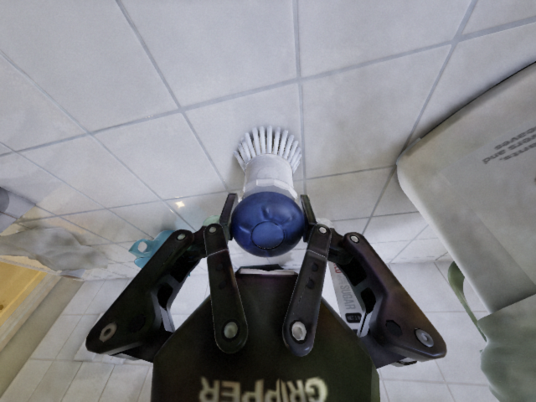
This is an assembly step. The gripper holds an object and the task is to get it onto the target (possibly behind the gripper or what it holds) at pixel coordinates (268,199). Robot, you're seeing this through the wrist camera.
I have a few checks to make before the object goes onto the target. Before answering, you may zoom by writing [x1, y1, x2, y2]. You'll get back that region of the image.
[210, 160, 340, 290]
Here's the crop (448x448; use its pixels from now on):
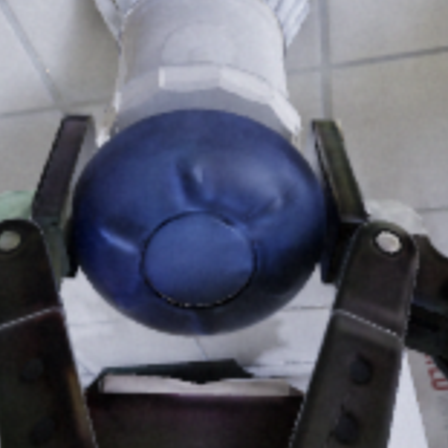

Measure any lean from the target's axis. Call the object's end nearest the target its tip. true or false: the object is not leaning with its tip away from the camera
false

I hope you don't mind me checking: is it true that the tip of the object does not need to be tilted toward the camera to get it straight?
No

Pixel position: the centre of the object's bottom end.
[197, 226]

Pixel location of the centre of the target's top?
[200, 135]

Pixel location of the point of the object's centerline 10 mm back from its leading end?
[197, 252]

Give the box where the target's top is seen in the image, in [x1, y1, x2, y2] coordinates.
[102, 61, 296, 192]

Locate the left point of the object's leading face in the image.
[70, 224]

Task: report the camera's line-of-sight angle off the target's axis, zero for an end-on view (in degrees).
48

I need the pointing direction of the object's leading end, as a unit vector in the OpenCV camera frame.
[0.00, -0.41, 0.91]

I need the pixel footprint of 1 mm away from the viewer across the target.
2.5

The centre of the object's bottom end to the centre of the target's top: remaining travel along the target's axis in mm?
28.0 mm

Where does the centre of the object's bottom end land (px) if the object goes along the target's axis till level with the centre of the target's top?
[199, 136]
